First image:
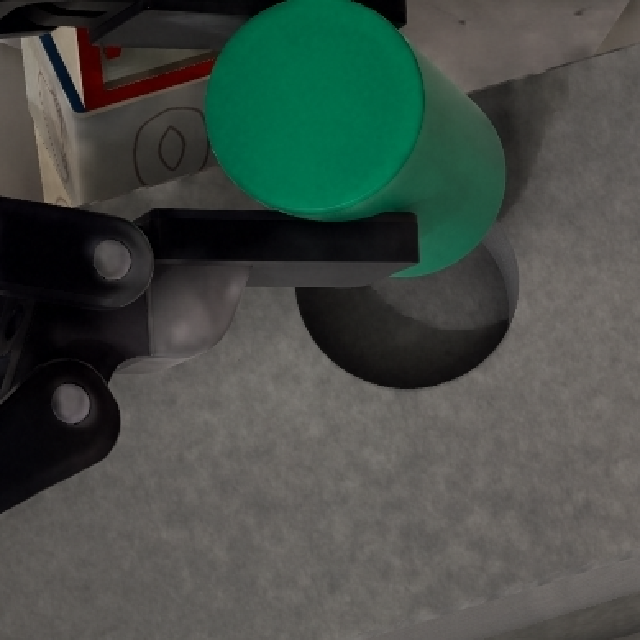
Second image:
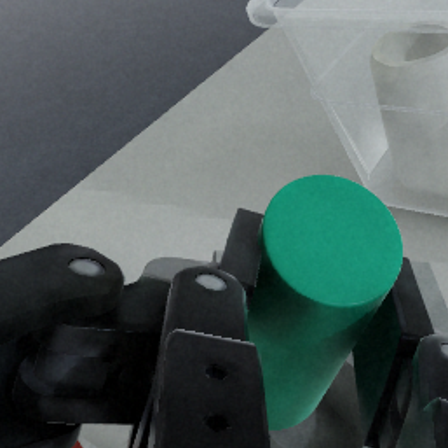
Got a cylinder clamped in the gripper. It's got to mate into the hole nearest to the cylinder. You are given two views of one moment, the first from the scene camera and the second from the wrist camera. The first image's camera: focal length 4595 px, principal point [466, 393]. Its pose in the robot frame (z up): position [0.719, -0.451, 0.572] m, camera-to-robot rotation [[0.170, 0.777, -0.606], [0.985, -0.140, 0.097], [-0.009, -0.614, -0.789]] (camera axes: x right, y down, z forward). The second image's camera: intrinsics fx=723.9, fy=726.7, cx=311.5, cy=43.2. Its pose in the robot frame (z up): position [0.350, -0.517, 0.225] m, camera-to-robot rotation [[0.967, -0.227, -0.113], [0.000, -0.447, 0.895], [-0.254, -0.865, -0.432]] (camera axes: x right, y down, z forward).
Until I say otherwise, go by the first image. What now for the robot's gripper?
Tilt the cylinder's tail end 15.5 deg right and 4.9 deg up in the image, pivoting on its leading end. Shift the cylinder 13.3 mm down in the image. Then push it straight in.

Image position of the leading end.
[405, 178]

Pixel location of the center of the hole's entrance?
[407, 281]

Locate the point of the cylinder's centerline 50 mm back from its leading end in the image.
[323, 119]

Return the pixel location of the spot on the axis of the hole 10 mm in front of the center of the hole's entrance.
[411, 266]

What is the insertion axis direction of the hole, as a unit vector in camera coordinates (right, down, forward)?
[-0.07, 0.19, 0.98]

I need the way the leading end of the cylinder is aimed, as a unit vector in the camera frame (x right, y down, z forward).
[0.20, 0.11, 0.97]

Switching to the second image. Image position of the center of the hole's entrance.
[316, 401]

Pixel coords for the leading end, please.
[270, 368]

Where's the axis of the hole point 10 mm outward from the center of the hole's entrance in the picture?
[324, 374]

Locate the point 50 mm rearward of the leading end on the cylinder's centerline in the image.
[321, 266]

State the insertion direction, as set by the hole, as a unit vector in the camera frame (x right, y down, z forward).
[-0.21, 0.87, 0.44]

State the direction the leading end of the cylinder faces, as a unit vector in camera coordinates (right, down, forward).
[-0.25, 0.71, 0.66]

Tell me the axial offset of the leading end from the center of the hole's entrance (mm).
7.4 mm

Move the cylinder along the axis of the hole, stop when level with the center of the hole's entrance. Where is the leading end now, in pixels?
[264, 388]

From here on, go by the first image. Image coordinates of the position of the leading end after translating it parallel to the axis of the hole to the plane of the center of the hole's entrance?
[403, 190]

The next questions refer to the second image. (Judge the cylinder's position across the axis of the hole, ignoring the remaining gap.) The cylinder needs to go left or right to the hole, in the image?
Right

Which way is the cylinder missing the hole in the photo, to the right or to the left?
It's missing it to the left.
